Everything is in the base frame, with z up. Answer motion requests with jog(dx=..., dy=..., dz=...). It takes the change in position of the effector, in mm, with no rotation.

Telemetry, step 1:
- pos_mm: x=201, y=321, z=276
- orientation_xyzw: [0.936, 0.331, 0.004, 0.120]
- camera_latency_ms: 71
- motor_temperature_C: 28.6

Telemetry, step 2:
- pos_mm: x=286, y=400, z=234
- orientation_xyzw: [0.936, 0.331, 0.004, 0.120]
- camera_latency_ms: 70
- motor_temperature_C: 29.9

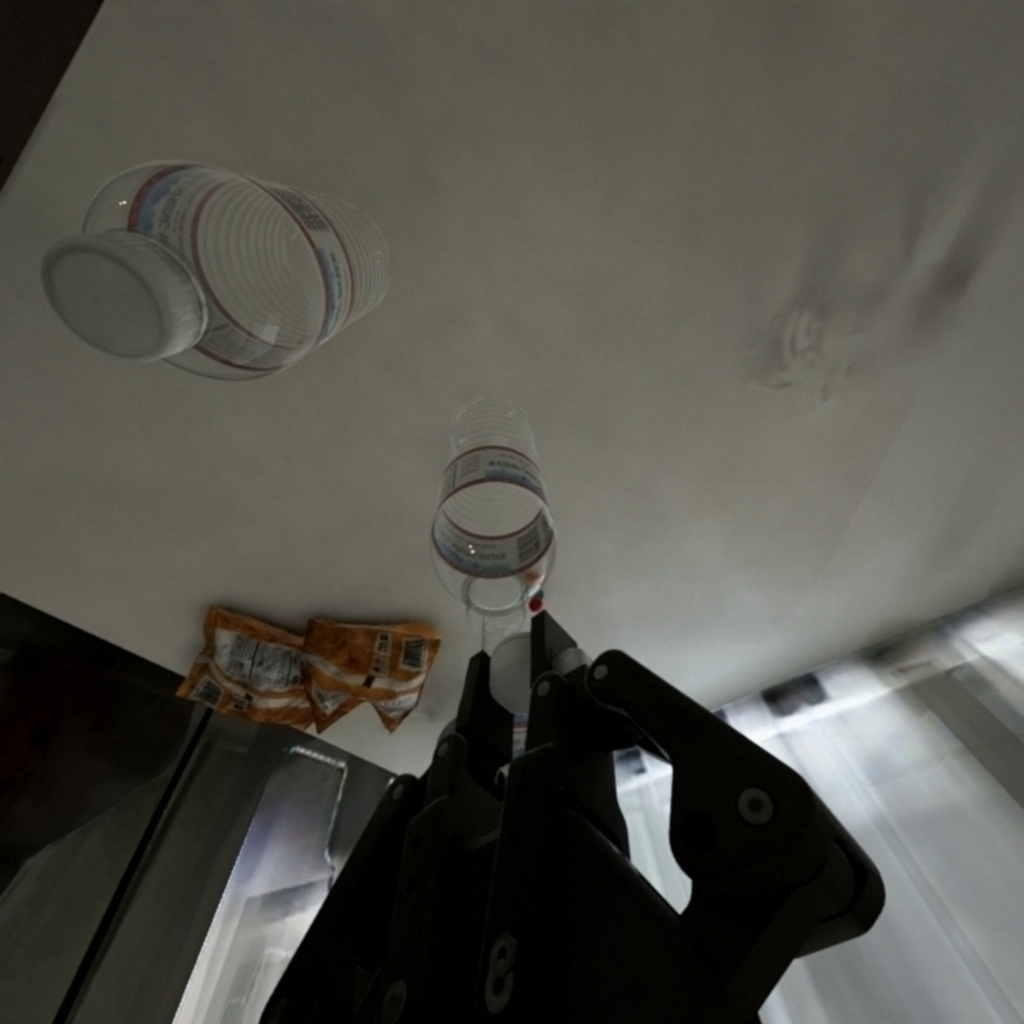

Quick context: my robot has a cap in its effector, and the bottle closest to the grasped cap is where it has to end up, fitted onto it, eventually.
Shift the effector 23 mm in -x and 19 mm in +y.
jog(dx=-23, dy=19, dz=0)
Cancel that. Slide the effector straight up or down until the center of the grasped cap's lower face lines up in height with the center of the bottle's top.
jog(dx=0, dy=0, dz=-26)
